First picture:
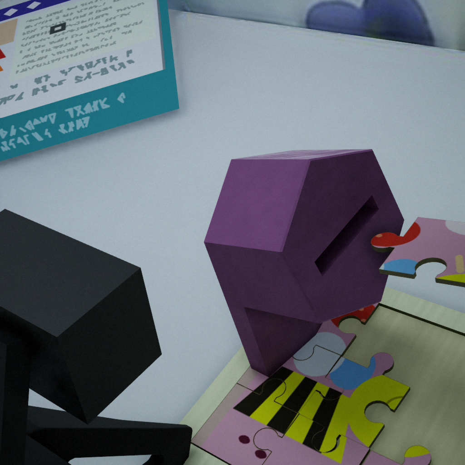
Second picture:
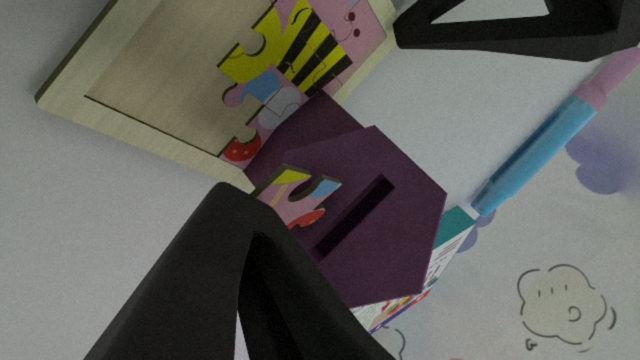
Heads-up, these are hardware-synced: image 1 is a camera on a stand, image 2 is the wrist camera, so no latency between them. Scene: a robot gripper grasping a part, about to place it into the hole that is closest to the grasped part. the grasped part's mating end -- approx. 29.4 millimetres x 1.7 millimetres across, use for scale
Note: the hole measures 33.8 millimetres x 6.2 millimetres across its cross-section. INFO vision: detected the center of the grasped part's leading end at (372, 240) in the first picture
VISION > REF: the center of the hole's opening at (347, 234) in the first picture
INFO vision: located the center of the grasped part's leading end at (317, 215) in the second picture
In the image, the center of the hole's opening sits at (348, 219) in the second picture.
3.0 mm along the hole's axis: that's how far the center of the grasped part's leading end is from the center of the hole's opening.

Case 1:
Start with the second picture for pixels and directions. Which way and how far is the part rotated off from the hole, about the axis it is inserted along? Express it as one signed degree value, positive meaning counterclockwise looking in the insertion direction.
-6.6°
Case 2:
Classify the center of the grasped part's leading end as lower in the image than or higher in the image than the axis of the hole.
higher
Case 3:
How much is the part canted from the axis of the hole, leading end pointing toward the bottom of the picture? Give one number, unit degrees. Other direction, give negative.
1.2
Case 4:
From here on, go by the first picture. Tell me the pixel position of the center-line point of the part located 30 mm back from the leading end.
(461, 252)
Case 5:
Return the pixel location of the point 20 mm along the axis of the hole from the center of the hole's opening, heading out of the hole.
(398, 239)
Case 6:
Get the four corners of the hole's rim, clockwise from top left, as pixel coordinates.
(372, 194), (378, 209), (322, 276), (314, 261)
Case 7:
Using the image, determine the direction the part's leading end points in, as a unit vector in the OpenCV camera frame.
[-0.80, -0.11, 0.59]
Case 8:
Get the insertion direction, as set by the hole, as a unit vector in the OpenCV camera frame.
[-0.65, -0.07, 0.76]
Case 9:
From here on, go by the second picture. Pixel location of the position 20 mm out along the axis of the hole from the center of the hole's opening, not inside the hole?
(336, 219)
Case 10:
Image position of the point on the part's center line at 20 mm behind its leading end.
(283, 213)
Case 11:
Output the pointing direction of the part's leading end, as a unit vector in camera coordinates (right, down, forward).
[0.45, 0.10, 0.89]
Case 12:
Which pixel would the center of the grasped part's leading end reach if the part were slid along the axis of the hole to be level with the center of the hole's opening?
(320, 215)
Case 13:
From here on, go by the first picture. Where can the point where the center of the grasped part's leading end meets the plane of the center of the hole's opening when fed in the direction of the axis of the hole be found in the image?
(365, 239)
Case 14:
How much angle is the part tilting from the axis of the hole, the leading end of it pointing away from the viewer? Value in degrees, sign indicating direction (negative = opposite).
-13.3
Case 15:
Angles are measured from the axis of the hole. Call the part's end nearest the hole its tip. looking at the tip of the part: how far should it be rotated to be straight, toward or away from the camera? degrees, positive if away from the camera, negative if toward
+13.3°
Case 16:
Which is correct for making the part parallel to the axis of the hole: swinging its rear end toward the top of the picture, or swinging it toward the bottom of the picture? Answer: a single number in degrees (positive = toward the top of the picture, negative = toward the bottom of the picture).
1.4
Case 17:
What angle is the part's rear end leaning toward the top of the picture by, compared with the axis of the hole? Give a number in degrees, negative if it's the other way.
-1.4
